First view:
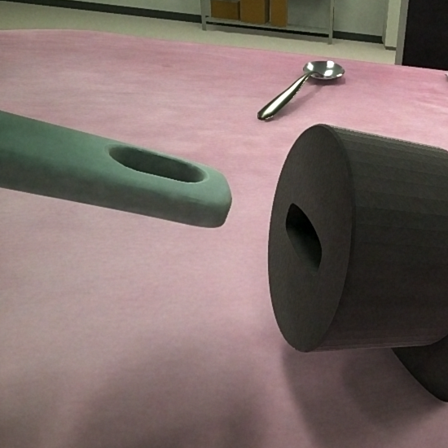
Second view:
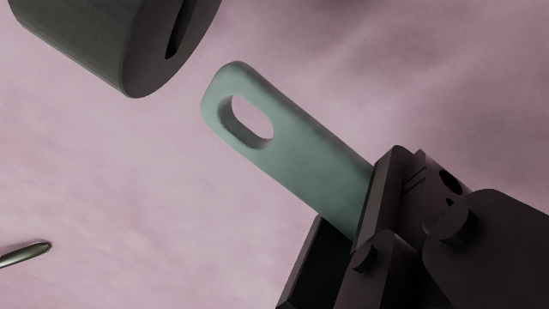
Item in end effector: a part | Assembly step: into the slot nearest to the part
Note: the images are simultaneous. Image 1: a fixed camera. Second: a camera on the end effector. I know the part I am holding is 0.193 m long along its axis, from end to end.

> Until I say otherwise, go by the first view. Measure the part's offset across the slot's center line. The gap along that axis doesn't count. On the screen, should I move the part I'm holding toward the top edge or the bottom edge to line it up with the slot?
bottom
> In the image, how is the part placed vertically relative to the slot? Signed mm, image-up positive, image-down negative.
+7 mm
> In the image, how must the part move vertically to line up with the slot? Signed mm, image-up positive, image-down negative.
-7 mm
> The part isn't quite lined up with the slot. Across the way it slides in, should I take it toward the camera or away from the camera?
toward
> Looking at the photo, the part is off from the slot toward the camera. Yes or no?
No
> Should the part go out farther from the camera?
No
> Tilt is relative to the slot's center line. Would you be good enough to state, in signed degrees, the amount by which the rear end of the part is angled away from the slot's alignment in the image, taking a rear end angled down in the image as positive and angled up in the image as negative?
-8°
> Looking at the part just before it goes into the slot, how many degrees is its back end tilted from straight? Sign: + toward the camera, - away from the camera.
+4°
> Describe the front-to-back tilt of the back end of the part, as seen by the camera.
Leaning toward the camera
